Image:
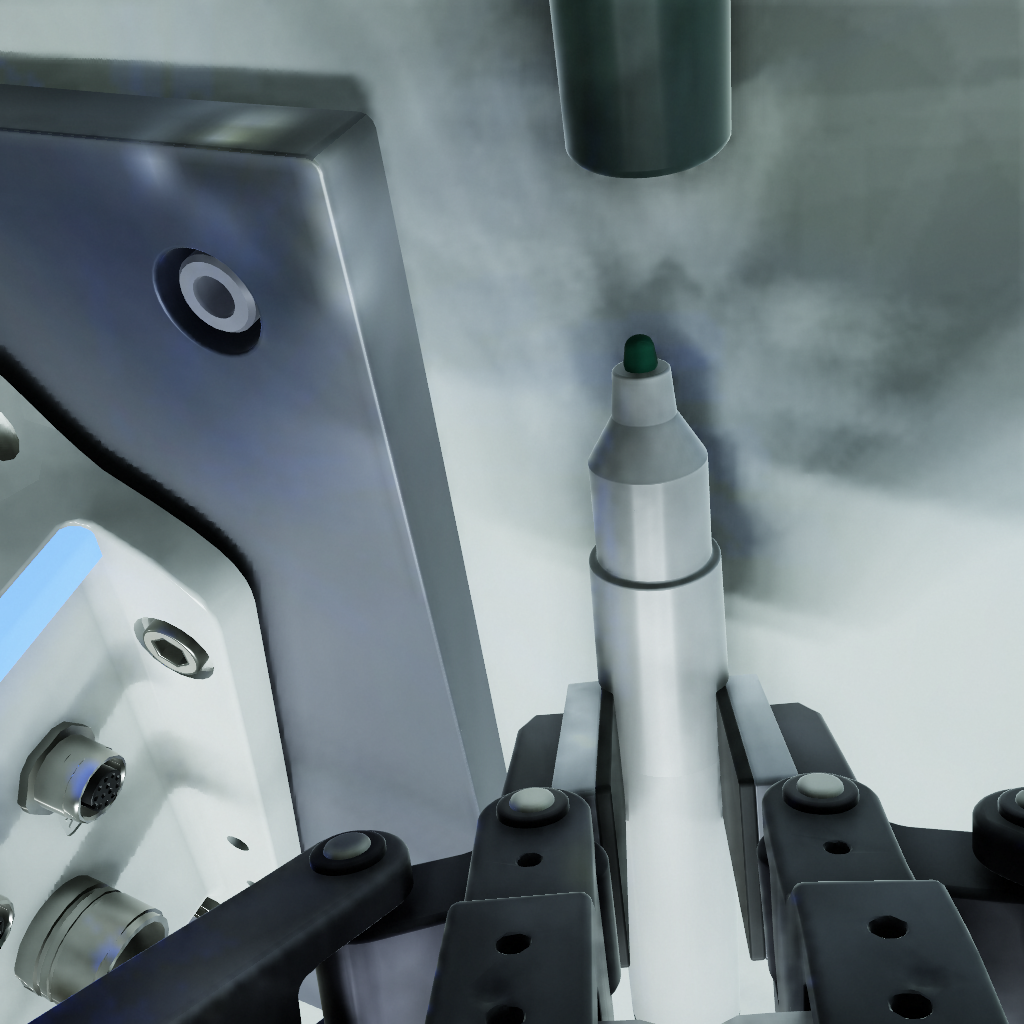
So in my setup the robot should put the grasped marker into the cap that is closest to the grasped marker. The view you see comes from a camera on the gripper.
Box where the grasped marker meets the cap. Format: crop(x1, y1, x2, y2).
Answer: crop(320, 0, 890, 570)
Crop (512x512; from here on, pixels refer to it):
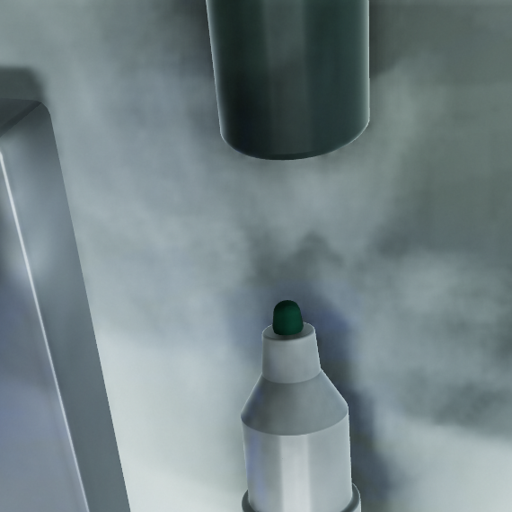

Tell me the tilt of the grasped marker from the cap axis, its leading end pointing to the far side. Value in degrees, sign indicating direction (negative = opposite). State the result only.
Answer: 14

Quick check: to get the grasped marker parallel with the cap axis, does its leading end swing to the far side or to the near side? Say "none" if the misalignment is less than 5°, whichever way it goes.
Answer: near side
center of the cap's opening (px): (294, 126)
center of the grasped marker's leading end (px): (286, 301)
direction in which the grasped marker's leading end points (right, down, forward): [-0.12, -0.88, -0.47]
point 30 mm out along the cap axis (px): (306, 337)

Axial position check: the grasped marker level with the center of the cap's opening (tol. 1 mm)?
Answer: no
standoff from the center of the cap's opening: 24.0 mm
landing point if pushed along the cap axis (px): (273, 128)
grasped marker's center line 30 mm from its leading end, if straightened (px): (298, 466)
